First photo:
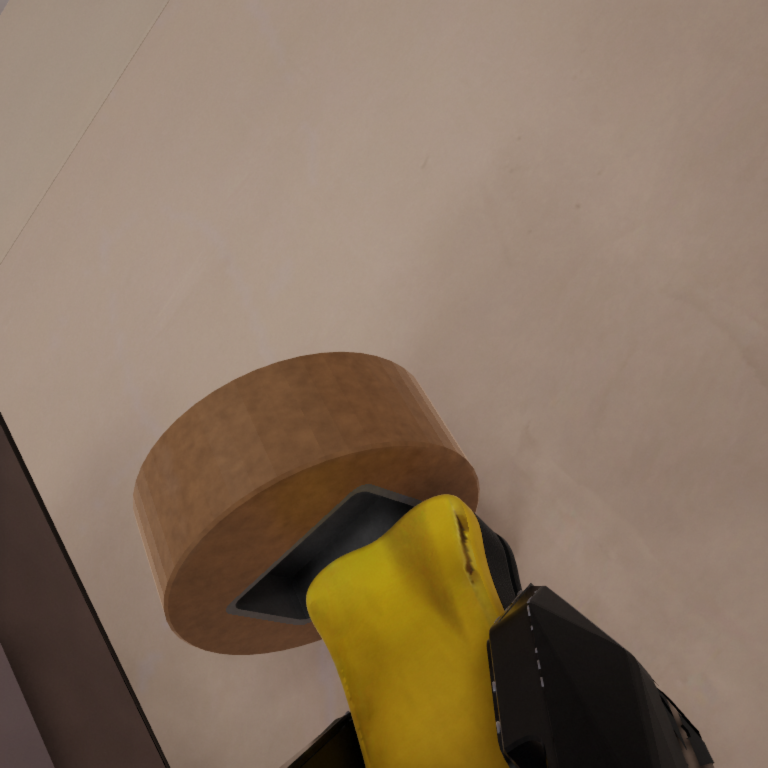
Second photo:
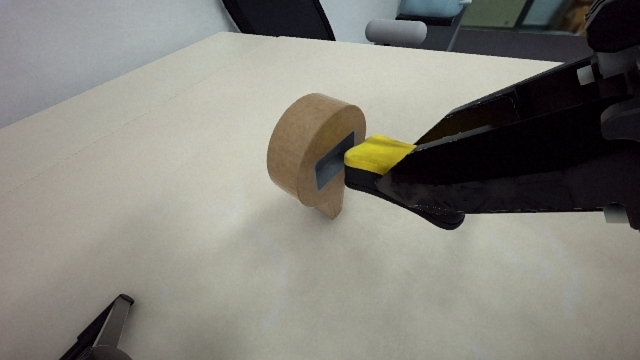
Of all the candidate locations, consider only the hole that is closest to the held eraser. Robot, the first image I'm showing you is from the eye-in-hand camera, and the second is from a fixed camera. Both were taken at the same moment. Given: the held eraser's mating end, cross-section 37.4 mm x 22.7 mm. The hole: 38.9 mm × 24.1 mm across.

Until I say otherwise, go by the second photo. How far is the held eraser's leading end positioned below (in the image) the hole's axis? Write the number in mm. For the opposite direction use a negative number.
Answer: -7.3
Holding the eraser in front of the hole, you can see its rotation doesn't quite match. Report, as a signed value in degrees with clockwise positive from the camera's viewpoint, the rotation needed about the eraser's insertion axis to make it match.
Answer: -11 degrees
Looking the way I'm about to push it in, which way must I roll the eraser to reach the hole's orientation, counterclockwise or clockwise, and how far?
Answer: Counterclockwise, 11°.
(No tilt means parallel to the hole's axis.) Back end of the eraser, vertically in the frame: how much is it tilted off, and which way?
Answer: 7°, up
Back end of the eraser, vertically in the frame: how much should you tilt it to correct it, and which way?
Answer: 7°, down
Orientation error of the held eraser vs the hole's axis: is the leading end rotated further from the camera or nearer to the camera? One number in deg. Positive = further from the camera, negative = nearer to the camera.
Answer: +9
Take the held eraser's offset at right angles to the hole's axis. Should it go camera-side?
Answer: Yes.
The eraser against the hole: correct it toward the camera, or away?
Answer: toward the camera
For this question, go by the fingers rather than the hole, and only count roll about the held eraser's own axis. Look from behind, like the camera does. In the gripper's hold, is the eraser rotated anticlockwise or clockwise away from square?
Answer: It's rotated clockwise by 3 degrees.
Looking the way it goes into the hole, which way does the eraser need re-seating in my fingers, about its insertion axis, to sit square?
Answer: Counterclockwise
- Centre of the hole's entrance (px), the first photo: [332, 559]
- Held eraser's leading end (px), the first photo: [400, 553]
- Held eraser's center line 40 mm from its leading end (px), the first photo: [472, 736]
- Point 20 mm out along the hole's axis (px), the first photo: [371, 643]
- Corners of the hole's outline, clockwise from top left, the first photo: [228, 608], [360, 487], [431, 512], [307, 620]
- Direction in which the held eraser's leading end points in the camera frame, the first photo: [-0.29, -0.62, 0.73]
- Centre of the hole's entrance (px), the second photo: [336, 160]
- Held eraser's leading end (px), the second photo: [356, 158]
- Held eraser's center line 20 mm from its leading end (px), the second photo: [384, 167]
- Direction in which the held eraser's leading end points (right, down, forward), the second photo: [-0.72, -0.33, 0.61]
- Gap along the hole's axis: 7.2 mm
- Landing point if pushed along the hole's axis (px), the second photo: [348, 153]
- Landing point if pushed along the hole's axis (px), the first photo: [385, 524]
